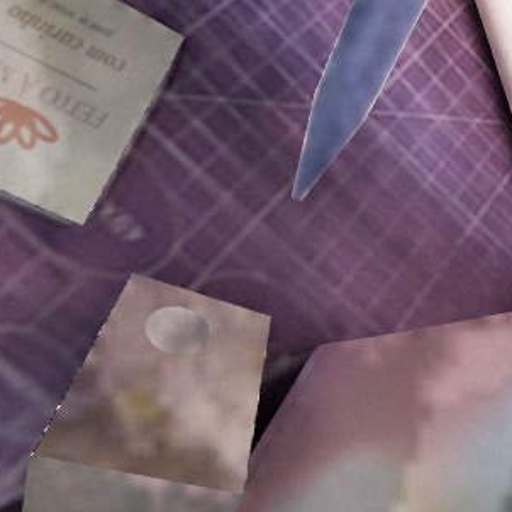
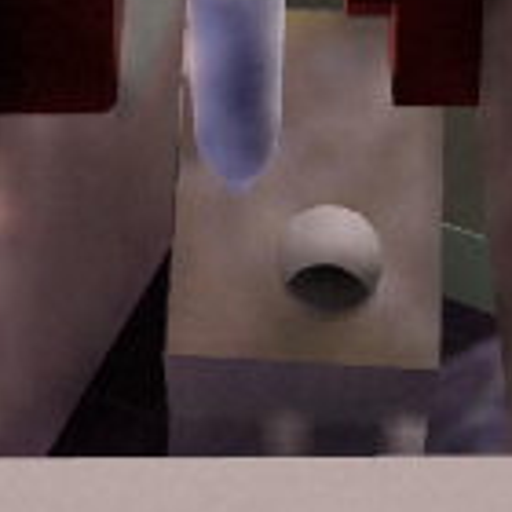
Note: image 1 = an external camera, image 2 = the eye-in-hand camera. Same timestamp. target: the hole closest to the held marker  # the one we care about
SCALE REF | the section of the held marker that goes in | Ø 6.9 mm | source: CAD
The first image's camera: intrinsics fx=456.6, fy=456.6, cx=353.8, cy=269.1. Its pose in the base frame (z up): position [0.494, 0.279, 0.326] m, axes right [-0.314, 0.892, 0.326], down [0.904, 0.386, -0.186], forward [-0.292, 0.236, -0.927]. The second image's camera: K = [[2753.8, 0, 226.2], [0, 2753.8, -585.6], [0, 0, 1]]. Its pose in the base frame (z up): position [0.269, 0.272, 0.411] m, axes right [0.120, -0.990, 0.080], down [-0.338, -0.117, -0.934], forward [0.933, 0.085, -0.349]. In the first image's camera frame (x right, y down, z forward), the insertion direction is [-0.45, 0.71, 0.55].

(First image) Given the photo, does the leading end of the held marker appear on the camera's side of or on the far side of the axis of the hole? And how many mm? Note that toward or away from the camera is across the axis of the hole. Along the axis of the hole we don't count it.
Far side, 3.0 mm
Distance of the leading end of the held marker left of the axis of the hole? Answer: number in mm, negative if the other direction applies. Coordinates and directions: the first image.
-8.3
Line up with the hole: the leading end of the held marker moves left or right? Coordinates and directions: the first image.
Left
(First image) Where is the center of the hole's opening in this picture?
[178, 329]
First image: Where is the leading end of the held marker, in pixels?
[296, 197]
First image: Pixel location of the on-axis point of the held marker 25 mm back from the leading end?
[382, 17]
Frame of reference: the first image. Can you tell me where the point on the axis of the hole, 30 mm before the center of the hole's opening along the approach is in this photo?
[233, 185]
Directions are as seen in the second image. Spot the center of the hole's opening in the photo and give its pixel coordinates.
[329, 259]
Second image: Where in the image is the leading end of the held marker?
[237, 188]
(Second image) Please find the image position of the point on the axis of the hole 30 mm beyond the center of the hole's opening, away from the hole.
[336, 169]
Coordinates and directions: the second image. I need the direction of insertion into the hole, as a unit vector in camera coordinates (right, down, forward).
[0.01, 0.52, 0.85]
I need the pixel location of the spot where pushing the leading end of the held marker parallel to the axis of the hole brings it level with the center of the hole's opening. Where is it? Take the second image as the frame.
[239, 278]
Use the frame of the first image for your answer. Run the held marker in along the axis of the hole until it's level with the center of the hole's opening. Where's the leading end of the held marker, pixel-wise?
[230, 334]
